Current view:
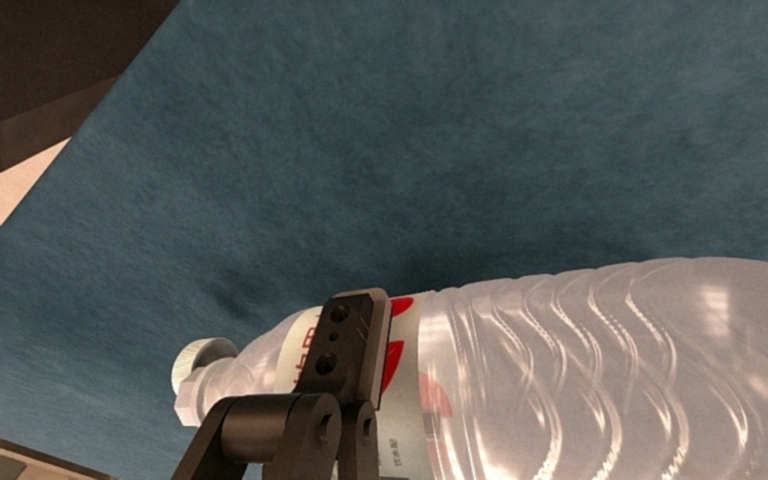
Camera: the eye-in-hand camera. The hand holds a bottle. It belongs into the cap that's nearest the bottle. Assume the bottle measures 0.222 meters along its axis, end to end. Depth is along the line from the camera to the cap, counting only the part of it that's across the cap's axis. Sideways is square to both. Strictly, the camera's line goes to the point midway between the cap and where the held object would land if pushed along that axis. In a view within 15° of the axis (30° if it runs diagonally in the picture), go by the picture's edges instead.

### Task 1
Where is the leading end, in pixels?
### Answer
(199, 396)

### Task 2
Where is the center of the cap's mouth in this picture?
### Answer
(217, 369)

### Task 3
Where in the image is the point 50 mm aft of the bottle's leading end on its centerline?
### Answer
(288, 392)

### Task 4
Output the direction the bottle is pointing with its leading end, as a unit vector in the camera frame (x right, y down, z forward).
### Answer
[-0.93, 0.18, 0.31]

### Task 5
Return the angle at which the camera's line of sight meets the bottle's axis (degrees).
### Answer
42°

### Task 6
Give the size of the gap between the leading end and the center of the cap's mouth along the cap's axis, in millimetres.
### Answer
2.3 mm

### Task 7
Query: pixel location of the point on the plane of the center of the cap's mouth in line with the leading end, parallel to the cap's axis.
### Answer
(196, 396)

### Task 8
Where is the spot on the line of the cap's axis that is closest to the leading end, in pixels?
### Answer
(220, 369)

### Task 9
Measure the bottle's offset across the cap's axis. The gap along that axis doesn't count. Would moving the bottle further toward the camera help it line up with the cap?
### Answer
No

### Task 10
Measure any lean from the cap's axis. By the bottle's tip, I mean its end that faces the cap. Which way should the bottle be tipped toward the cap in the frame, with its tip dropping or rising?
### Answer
rising

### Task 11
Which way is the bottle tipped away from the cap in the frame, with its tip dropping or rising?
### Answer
dropping
